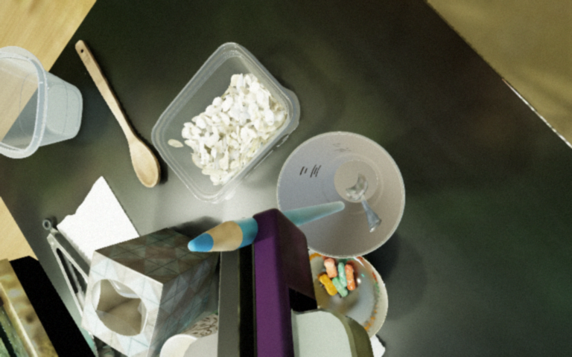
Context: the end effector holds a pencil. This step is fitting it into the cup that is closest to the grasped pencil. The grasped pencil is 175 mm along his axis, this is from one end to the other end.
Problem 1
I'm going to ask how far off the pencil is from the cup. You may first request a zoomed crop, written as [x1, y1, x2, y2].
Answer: [282, 60, 572, 350]
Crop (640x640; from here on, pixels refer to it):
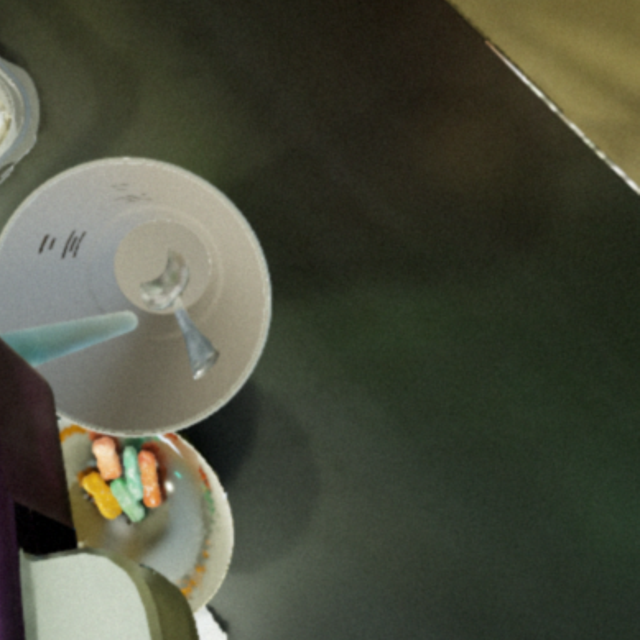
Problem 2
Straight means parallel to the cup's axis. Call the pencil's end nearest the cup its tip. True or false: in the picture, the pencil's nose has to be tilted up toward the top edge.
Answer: True
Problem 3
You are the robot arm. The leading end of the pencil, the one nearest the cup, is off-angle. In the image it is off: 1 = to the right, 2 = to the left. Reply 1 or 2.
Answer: 1
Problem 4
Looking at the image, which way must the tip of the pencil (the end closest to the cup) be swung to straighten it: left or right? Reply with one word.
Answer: left
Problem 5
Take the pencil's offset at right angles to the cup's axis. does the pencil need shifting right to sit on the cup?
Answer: no
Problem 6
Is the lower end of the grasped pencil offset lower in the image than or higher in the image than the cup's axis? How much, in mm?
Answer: 7.0 mm lower
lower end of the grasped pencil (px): (128, 320)
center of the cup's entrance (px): (119, 299)
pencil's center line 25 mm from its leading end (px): (114, 324)
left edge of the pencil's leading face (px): (117, 320)
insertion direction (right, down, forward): [0.31, -0.06, 0.95]
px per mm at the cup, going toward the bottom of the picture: 2.8
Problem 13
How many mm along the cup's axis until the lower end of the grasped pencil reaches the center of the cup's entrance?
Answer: Hard to tell when looking along the axis: probably 0 to 12 mm. A look from the side would help.
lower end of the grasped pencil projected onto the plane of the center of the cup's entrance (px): (129, 319)
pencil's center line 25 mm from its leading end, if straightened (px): (117, 333)
